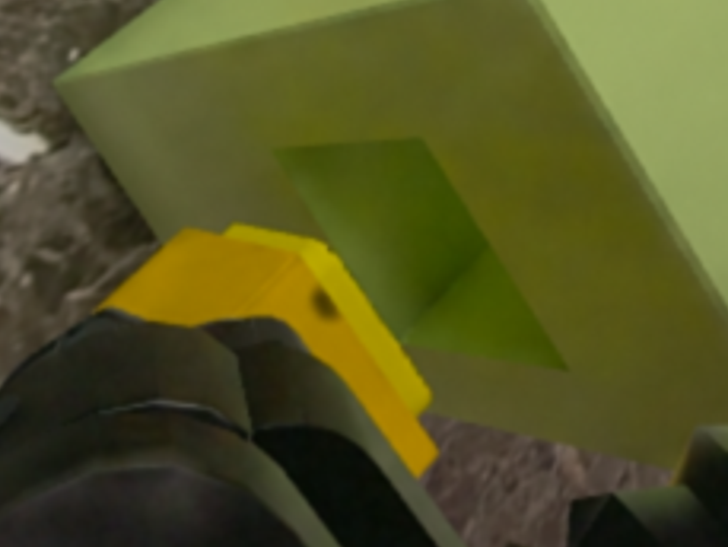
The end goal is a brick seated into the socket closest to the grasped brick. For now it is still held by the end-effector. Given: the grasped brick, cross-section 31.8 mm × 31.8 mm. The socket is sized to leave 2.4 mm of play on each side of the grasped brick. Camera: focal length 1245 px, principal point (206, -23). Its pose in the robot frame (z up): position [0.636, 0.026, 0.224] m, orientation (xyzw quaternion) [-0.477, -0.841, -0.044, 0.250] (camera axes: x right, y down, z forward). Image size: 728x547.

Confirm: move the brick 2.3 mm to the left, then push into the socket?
Not yet. That move goes the wrong way. Swing the brick's tail end 4.9 degrees nearer to the camera, pivoting on its leading end. Roll it 2.1 degrees anticlockwise, as seen from its tail end. Shift the brick 2.3 mm to the right. Then guide it straight in.
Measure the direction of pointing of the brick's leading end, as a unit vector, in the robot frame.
[-0.93, 0.37, 0.08]
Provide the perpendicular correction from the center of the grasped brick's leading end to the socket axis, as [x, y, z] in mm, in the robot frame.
[1.1, 2.4, -0.2]
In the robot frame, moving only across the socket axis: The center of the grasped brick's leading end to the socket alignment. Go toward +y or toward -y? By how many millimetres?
2.4 mm +y
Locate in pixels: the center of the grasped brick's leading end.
(328, 307)
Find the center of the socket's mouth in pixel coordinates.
(408, 251)
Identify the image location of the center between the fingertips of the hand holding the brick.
(156, 452)
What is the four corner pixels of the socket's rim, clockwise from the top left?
(269, 148), (421, 137), (571, 371), (397, 343)
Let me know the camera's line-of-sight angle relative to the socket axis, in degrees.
63.2
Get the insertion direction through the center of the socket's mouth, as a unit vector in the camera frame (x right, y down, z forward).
[0.70, -0.54, 0.47]
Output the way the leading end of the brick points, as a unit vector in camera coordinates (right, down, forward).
[0.71, -0.58, 0.40]
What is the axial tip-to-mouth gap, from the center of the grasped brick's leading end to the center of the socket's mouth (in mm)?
14.8
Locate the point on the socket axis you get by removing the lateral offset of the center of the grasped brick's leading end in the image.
(338, 323)
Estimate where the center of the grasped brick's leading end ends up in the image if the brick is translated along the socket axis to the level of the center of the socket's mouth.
(399, 236)
